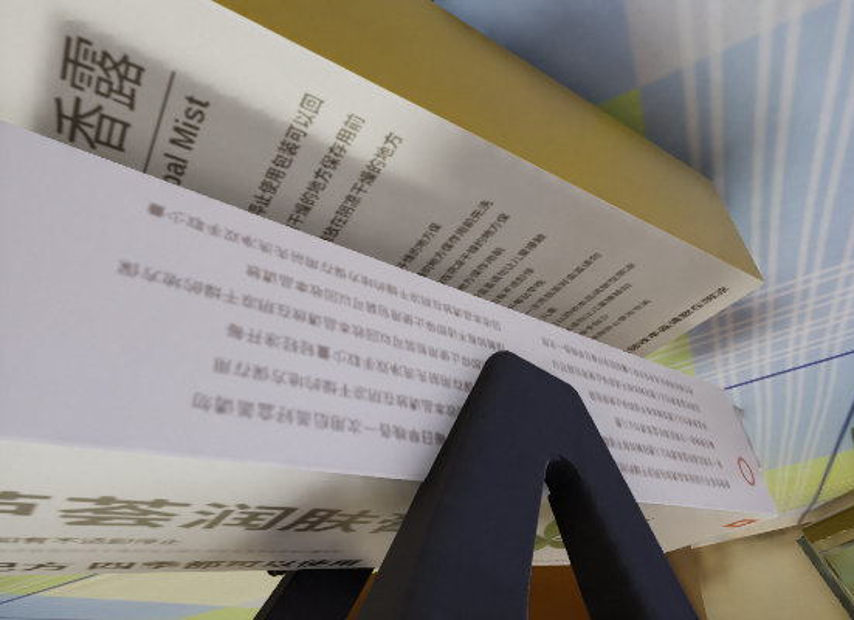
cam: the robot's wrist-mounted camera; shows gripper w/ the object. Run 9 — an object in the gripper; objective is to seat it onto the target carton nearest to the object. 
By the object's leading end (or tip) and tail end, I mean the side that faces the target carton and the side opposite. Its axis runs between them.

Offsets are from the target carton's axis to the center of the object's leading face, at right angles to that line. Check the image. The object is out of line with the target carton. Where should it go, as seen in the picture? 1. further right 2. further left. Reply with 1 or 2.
2

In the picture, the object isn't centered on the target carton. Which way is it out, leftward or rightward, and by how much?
Rightward, 4.3 mm

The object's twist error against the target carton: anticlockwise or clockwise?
The twist error is clockwise.

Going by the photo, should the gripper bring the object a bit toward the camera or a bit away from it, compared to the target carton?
A bit toward the camera, 3.2 mm.

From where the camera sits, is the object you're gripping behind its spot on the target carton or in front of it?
Behind

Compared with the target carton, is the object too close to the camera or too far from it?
Too far
